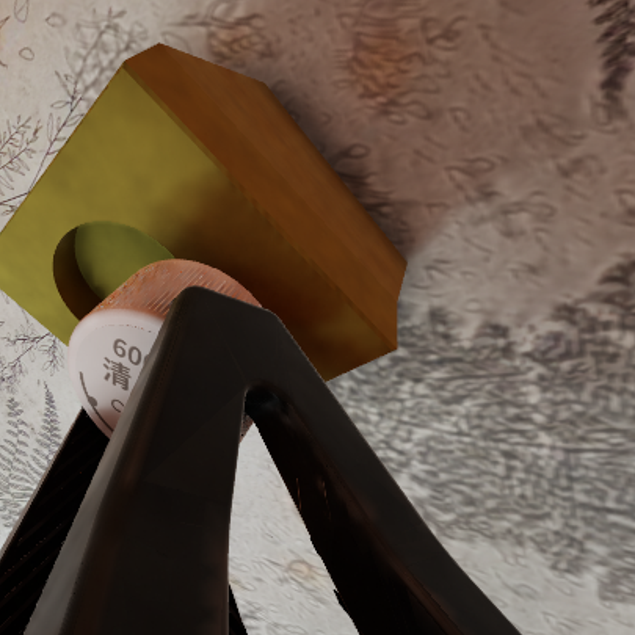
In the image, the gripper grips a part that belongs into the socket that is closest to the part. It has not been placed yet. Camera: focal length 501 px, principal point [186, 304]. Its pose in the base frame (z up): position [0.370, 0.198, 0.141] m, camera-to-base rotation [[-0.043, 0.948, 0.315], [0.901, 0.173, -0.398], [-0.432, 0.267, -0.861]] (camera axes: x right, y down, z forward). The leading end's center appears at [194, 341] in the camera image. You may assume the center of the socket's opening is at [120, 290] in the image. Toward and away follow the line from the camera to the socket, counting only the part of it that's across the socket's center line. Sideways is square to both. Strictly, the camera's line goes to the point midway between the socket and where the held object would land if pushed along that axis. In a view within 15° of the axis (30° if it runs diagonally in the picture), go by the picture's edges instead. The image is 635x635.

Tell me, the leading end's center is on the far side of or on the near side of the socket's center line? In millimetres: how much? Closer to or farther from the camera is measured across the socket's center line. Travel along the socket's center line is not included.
near side, 12.1 mm

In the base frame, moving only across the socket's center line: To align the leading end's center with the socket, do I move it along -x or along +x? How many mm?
+x, 2.4 mm

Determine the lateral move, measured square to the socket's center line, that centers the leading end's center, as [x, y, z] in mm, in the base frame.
[2.4, -19.8, 1.6]

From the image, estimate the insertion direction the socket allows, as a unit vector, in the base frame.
[-0.32, -0.12, -0.94]

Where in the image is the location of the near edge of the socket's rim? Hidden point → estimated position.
[149, 235]

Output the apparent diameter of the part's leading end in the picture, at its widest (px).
182 px

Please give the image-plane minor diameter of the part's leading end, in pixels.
132 px

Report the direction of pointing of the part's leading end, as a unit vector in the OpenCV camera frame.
[0.47, -0.46, 0.75]

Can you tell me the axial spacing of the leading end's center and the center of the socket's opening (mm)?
13.9 mm

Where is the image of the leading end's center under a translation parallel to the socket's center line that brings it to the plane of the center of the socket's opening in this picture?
[218, 293]
